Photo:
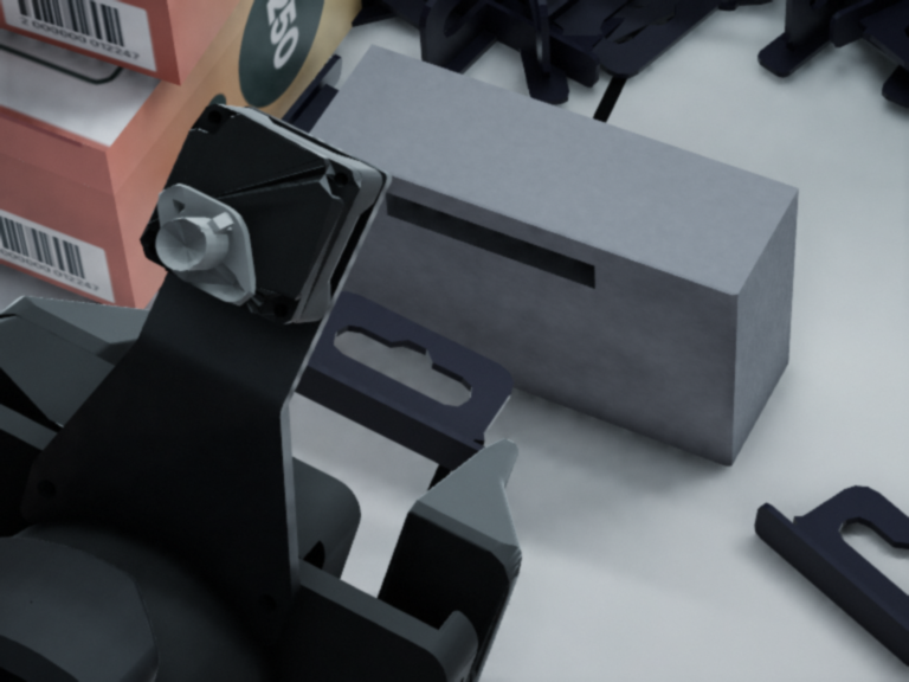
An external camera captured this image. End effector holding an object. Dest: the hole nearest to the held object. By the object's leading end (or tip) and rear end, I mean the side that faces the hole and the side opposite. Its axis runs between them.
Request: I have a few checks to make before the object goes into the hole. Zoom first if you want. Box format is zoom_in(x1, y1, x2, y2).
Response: zoom_in(260, 90, 640, 470)
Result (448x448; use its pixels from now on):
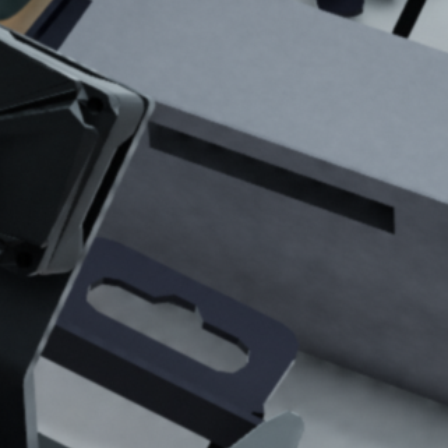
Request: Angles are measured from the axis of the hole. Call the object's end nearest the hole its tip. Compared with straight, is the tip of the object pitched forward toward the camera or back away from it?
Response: The tip is pitched back away from the camera.
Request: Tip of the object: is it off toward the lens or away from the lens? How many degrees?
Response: Away from the lens, 6°
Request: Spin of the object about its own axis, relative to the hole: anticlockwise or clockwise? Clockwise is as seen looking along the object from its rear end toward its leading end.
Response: clockwise
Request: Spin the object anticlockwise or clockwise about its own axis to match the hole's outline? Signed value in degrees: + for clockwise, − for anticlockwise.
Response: -10
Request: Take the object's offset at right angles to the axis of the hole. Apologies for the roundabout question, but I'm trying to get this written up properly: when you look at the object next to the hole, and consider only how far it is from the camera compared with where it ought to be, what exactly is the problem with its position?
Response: It's too close to the camera
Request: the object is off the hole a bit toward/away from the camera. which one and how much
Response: toward, 3 mm
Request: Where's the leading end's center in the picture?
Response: x=197, y=285
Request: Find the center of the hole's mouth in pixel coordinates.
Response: x=270, y=176
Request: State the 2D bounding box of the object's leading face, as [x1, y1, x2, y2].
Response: [96, 232, 300, 338]
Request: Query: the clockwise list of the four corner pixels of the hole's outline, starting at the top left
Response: x=147, y=120, x=394, y=207, x=394, y=234, x=149, y=147
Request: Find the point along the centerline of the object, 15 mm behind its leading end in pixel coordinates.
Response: x=155, y=344
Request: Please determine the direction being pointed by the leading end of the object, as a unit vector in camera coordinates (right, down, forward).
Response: [0.45, -0.63, 0.63]
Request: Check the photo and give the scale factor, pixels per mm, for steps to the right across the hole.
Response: 5.9
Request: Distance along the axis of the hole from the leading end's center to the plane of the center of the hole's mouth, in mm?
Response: 28 mm
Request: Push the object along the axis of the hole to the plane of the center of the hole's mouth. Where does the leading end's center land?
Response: x=273, y=166
